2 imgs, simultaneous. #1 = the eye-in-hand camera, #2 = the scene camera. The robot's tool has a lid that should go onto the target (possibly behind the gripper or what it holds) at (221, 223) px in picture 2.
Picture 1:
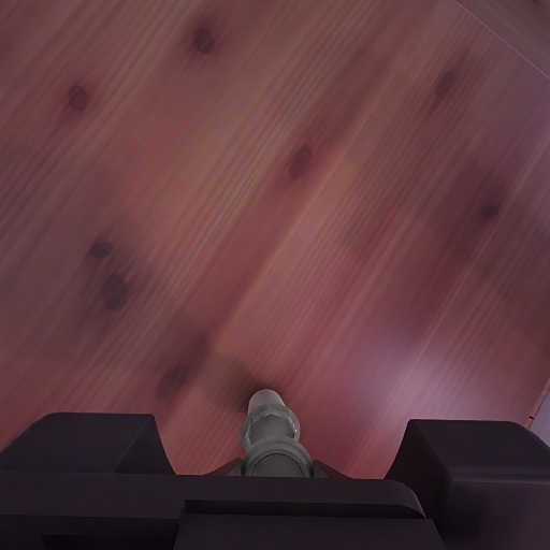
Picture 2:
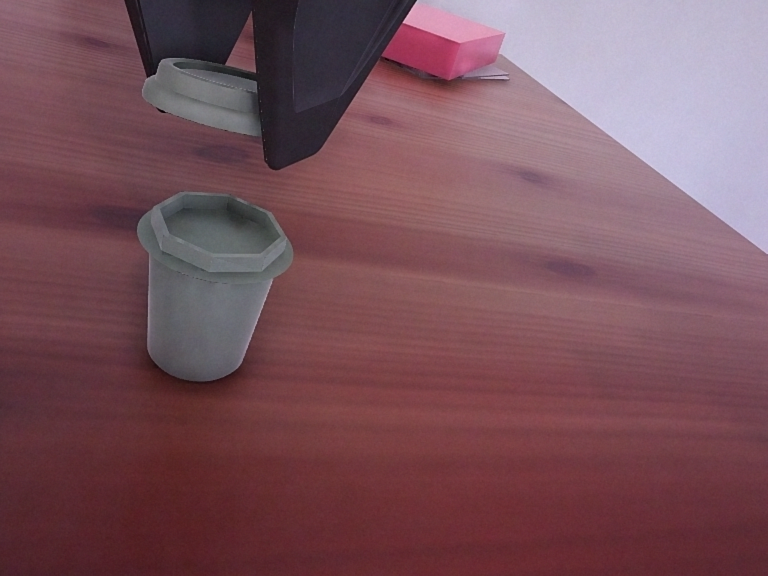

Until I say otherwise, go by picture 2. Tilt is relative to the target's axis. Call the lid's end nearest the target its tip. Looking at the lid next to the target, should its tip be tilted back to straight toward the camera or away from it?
Its tip should be tilted back away from the camera.
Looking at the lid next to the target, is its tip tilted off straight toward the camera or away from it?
Its tip is tilted off toward the camera.
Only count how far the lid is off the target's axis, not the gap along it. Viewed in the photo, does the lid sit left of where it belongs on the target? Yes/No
Yes
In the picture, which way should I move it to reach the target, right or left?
right
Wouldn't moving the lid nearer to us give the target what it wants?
No
